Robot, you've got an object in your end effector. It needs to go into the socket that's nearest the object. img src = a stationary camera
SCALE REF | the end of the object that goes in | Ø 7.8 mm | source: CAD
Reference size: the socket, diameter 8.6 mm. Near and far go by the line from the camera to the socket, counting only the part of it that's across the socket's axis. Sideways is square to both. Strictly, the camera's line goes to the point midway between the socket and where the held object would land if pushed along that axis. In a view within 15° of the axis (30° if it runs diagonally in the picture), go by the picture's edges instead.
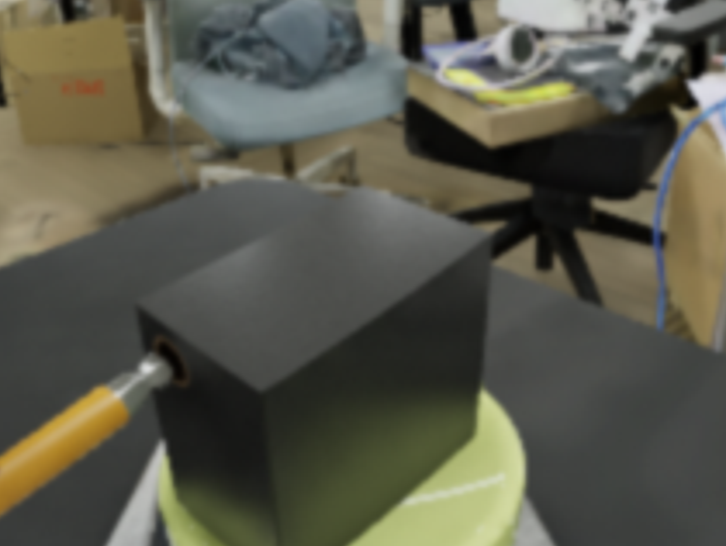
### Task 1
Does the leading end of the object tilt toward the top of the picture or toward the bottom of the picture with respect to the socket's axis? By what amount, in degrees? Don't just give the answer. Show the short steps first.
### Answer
Leading end at (165, 365)
30 mm back along its center line: (29, 466)
If it were straight, that would be at (15, 442)
The difference has a component of 28.0 px toward the bottom of the picture
At about 6.15 px/mm, that's 28.0 / 6.15 = 4.6 mm
Its rear end leans asin(4.6 / 30) = 9° that way, so its leading end points toward the top of the picture
Answer: up, 9 degrees
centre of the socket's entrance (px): (171, 361)
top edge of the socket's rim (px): (159, 341)
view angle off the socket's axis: 67 degrees
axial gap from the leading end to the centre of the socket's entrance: 2.0 mm
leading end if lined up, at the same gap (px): (161, 366)
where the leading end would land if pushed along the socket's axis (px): (174, 360)
